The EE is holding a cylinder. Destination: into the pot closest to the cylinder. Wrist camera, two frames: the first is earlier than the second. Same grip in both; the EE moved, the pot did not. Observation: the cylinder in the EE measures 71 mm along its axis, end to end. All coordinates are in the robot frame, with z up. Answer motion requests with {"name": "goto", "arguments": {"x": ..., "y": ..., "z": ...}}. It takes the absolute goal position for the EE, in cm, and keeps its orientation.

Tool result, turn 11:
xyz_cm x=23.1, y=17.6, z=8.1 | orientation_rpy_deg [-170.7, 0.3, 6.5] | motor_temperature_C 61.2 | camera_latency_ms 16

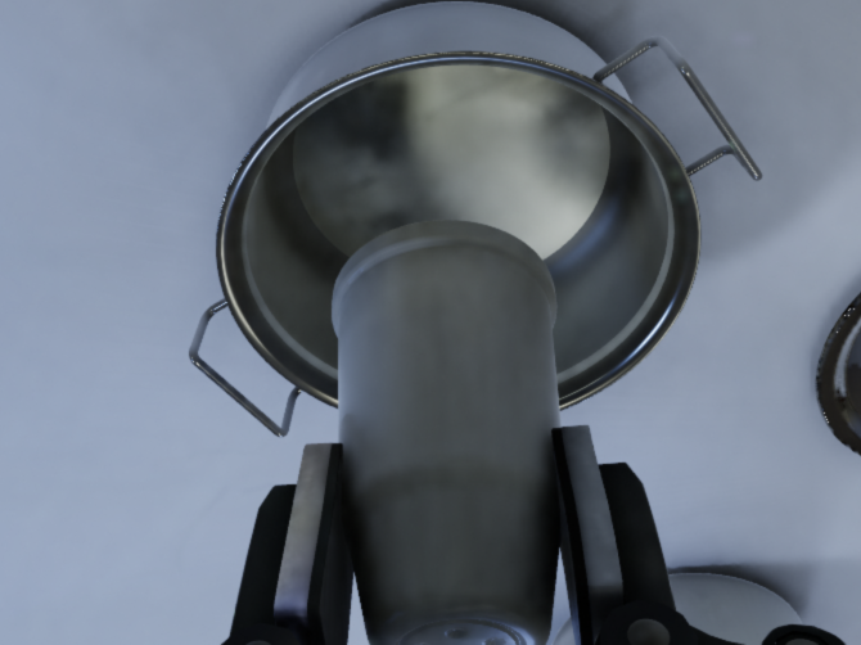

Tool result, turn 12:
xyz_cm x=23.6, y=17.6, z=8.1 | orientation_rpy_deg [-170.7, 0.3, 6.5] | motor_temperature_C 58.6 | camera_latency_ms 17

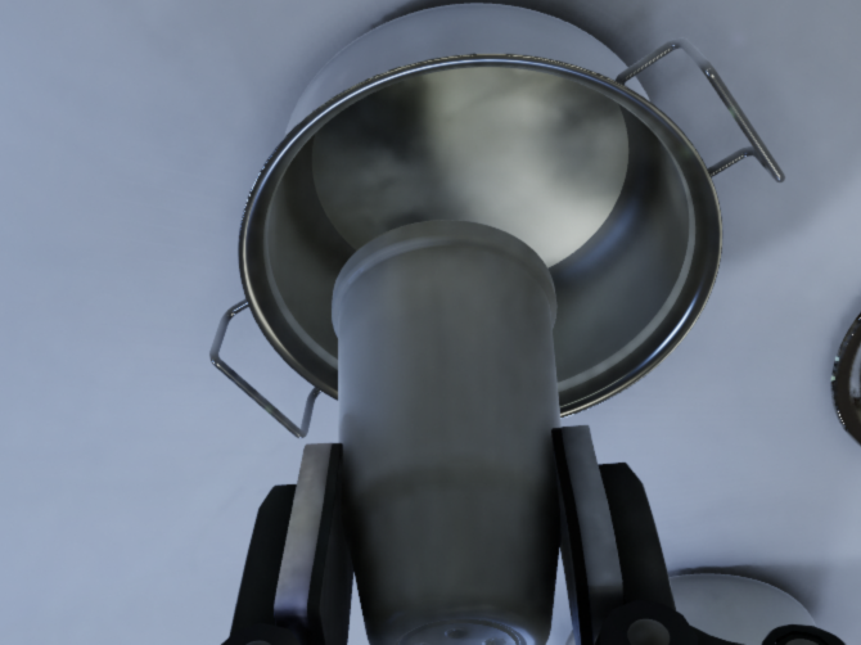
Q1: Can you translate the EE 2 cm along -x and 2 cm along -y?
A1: {"name": "goto", "arguments": {"x": 21.6, "y": 15.6, "z": 8.1}}
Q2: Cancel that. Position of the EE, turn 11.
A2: x=23.1, y=17.6, z=8.1
